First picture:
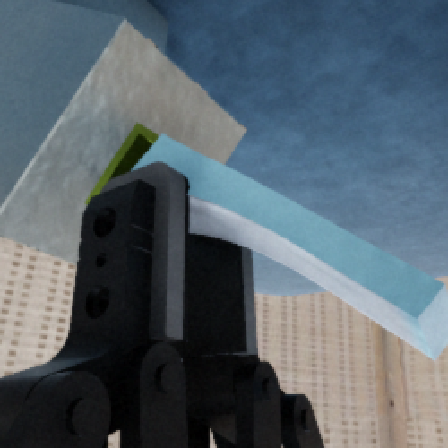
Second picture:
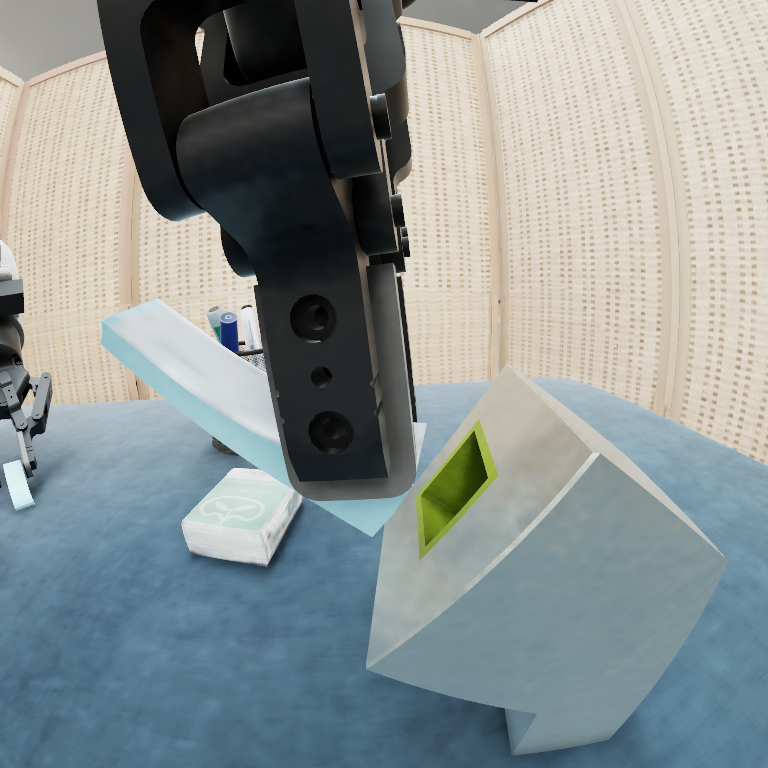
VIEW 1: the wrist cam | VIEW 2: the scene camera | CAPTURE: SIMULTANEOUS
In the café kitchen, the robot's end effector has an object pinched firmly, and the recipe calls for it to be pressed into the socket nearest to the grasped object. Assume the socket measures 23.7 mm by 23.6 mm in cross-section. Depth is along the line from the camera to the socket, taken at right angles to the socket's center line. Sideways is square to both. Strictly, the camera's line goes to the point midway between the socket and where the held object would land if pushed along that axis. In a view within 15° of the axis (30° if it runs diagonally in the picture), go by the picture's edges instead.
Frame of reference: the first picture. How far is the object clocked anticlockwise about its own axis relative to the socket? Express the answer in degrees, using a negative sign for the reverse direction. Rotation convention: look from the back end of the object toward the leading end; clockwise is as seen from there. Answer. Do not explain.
-13.9
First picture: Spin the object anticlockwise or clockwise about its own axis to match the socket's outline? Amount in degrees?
anticlockwise, 13.9°
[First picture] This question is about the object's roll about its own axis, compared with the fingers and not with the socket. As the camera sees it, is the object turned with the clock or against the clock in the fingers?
with
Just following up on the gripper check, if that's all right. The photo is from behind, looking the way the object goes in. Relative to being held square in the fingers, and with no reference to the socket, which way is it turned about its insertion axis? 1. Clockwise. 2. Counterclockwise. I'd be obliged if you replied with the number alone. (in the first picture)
1
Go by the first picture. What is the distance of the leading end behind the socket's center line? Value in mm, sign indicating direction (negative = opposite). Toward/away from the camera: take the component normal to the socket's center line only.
-6.5
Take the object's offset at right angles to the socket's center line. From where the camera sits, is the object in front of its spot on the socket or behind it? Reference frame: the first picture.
in front
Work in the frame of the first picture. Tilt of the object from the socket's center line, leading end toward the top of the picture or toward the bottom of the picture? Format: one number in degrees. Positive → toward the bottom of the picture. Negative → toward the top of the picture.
1.5
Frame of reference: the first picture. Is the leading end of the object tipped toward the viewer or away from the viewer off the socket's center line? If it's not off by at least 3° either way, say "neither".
neither
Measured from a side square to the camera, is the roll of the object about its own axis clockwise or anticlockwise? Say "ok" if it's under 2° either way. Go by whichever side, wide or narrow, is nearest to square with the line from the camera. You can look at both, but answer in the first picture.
clockwise
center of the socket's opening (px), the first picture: (147, 182)
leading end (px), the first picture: (159, 180)
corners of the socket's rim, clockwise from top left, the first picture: (141, 128), (193, 166), (152, 231), (94, 201)
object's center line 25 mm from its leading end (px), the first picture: (221, 217)
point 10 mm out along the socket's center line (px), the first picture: (166, 195)
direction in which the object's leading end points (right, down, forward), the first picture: [-0.63, -0.35, 0.70]
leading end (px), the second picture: (401, 485)
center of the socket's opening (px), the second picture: (449, 487)
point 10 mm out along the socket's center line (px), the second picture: (415, 467)
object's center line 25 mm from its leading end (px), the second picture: (300, 424)
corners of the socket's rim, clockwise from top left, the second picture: (473, 429), (490, 475), (421, 551), (420, 495)
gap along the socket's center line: 11.8 mm
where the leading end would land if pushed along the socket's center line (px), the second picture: (445, 510)
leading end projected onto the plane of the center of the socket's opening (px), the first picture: (136, 165)
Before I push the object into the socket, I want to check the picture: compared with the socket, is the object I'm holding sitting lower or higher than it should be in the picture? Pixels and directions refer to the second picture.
lower
